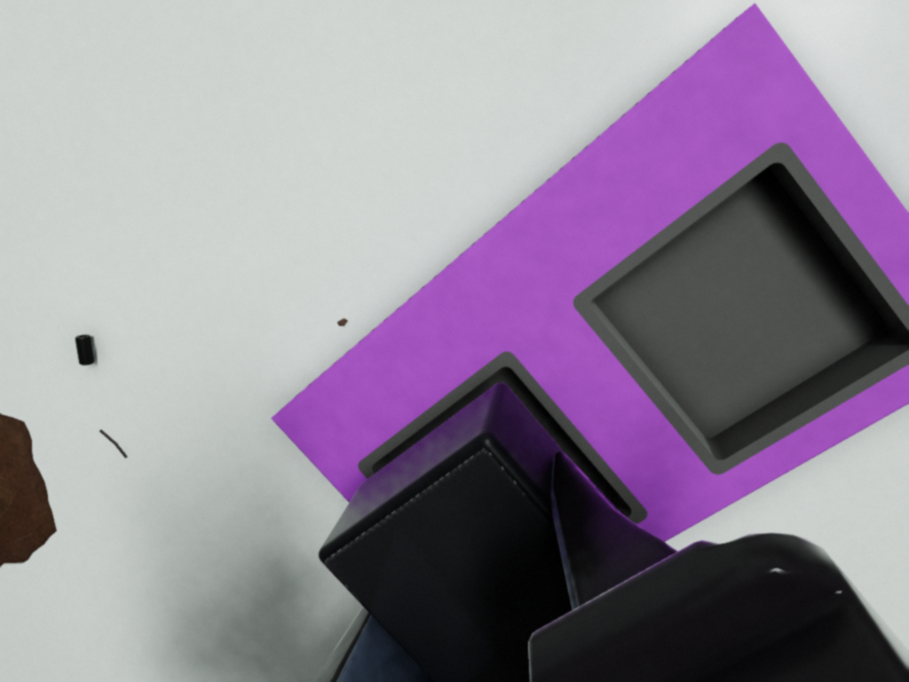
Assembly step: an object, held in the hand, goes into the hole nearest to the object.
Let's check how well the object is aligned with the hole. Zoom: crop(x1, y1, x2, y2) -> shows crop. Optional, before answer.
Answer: crop(350, 252, 780, 682)
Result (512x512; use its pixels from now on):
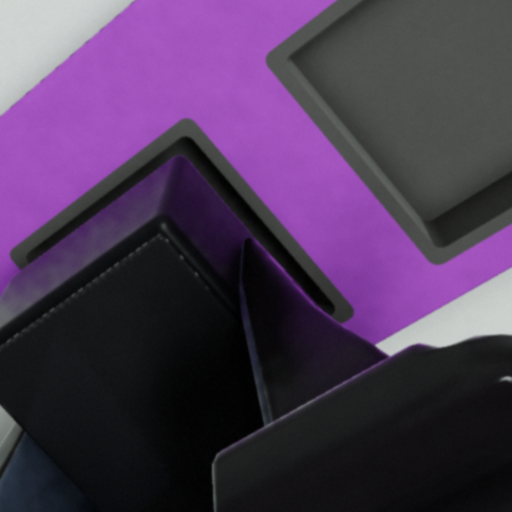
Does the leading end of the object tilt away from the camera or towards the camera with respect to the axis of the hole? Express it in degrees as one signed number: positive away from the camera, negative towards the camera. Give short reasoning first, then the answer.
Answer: If it were straight, the object would be seen about 33° from end-on
It's seen about 33° from end-on
Its tail end leans 33 - 33 = 0°
So: 0
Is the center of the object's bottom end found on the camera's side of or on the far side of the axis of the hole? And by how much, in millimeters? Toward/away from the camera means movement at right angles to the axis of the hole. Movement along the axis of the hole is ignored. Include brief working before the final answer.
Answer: Leading end at (170, 304), hole at (175, 282)
Gap along the axis ≈ 14.4 mm
Pushed straight in, it lands at (177, 269)
Its miss has a component of 13.5 px towards the camera
Scale that way ≈ 3.86 px/mm
Offset = 13.5 / 3.86 = 3.5 mm
So: 3.5 mm to the camera's side
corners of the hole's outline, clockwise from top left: (22, 256), (186, 132), (339, 310), (166, 413)
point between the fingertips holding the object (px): (167, 322)
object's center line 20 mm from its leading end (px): (157, 365)
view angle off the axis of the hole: 32°
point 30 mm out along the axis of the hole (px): (157, 366)
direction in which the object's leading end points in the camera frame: [0.17, -0.29, 0.94]
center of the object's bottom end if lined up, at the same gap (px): (167, 318)
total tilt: 1°
